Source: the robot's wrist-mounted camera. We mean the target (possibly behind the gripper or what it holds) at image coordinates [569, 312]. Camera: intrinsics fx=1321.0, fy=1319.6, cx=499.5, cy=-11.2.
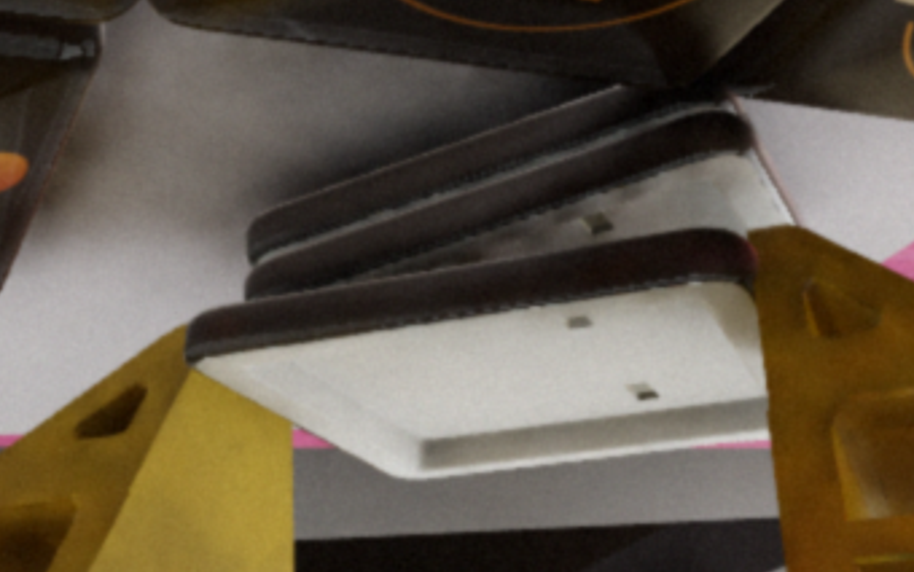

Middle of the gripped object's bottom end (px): (533, 335)
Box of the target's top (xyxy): [224, 138, 846, 431]
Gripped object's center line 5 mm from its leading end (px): (536, 386)
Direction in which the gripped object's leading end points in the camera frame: [-0.03, -0.84, 0.55]
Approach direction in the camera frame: [-0.17, -0.81, 0.56]
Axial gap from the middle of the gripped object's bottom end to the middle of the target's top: 3.7 mm
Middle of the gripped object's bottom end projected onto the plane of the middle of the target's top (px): (526, 300)
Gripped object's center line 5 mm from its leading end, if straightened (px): (543, 385)
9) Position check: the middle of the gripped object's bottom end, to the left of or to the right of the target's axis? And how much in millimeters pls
4.0 mm left
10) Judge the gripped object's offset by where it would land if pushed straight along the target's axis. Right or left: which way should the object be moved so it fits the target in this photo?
right
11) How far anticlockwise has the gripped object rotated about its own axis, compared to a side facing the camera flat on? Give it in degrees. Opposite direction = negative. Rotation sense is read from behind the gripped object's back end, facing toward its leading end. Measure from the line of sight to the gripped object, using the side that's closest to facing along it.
+17.5
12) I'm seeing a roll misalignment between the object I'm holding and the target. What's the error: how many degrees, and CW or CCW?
1.8° CW
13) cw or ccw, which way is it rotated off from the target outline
cw
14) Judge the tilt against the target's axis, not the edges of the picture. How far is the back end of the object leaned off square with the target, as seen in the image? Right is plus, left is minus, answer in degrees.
-8.1°
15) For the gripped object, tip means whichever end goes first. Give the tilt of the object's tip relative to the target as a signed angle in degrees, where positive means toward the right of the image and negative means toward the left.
+8.1°
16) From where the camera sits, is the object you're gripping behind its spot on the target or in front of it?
In front
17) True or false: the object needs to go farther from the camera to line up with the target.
True
